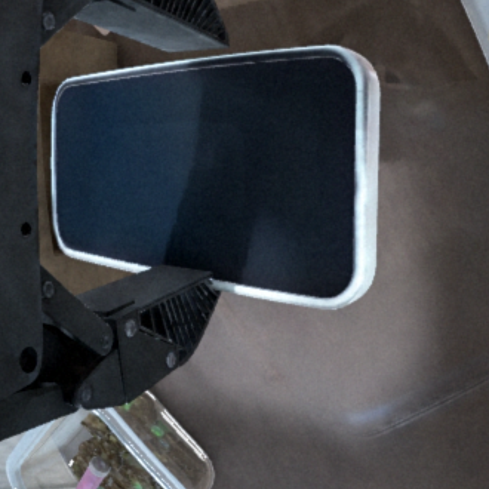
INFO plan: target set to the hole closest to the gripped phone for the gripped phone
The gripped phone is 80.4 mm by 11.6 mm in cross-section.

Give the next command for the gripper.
Swing the gripped phone's back end 5° toward the top of the picture and 11° away from the viewer, pivoting on its leading end. Then guide it straight in.
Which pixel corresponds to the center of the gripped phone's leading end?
(59, 167)
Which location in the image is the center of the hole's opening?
(54, 166)
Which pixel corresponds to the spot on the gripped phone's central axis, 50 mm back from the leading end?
(123, 169)
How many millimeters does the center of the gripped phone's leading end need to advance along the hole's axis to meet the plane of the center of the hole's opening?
4.1 mm
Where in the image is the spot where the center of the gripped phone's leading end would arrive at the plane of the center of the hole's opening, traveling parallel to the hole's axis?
(53, 168)
